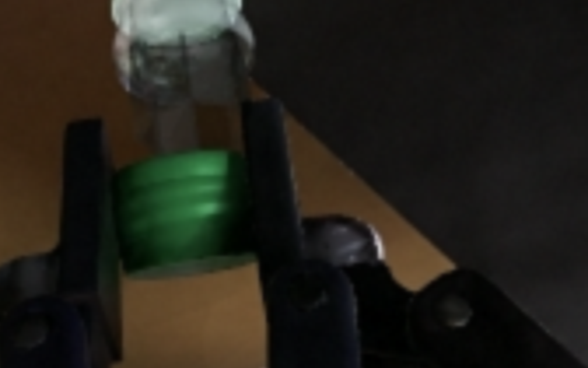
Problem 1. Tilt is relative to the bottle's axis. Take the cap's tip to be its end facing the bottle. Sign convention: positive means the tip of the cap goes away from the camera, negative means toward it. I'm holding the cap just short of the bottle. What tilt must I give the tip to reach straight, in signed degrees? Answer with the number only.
17
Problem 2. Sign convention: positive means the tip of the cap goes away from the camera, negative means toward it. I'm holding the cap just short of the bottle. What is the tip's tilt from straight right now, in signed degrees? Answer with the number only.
-17
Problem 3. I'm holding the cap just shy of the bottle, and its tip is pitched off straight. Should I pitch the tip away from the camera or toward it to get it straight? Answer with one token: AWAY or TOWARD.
AWAY
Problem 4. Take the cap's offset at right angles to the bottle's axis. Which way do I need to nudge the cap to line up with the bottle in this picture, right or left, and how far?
Right, 3 mm
